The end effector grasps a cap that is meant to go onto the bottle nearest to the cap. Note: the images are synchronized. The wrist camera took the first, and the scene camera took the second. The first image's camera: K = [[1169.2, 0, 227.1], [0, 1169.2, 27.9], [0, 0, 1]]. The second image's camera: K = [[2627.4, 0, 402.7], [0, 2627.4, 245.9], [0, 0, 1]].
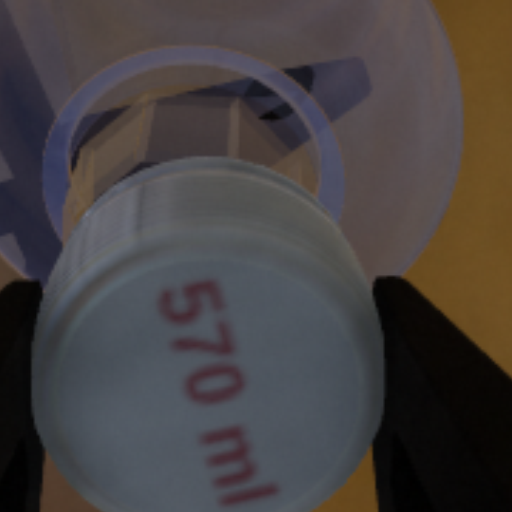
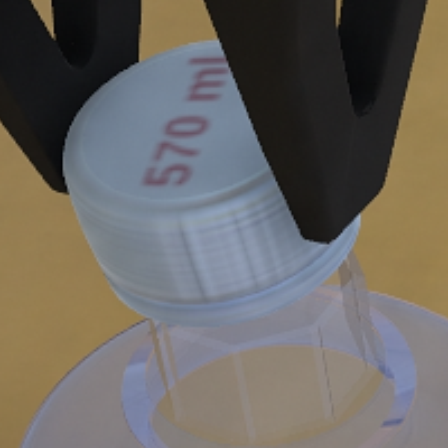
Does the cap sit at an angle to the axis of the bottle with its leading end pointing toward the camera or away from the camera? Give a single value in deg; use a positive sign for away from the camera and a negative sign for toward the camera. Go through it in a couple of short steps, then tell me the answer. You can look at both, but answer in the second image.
If it were straight, the cap would be seen about 52° from end-on
It's seen about 50° from end-on
Its tail end leans 52 - 50 = 2° toward the camera, so its leading end points away from the camera
Final answer: 2
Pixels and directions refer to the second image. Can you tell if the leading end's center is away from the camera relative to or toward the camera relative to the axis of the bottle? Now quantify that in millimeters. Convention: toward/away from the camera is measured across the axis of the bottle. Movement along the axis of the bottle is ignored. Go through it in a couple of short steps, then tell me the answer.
The second image: leading end at (232, 236), bottle at (251, 277)
The first image: leading end at (206, 296), bottle at (182, 260)
Let g be the gap along the axis, d the offset away from the second image's camera, and s the offset to the right in the second image
s ≈ -1.3 mm
In the second image it looks 5.2 mm out along the axis: 0.78 g + 0.63 d = 5.2
In the first image it looks 3.0 mm across the axis (right is positive): 0.67 d - 0.74 s = 3.0
Solving: g = 4.2 mm, d = 3.0 mm
Final answer: Away, 3.0 mm
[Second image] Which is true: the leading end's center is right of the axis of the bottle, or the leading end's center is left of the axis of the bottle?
Left
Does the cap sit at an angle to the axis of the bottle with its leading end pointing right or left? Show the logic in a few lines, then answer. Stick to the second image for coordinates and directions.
Leading end at (232, 236)
10 mm back along its center line: (213, 175)
If it were straight, that would be at (220, 171)
The difference has a component of 8.2 px left
At about 8.46 px/mm, that's 8.2 / 8.46 = 1.0 mm
Its tail end leans asin(1.0 / 10) = 6° that way, so its leading end points right
Final answer: Right
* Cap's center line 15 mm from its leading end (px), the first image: (208, 375)
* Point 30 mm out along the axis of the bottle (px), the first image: (160, 452)
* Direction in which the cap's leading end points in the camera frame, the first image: [-0.03, -0.27, 0.96]
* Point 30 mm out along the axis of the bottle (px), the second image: (214, 74)
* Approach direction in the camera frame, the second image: [0.10, 0.77, 0.62]
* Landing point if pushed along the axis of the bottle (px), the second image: (237, 263)
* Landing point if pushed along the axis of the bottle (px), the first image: (208, 274)
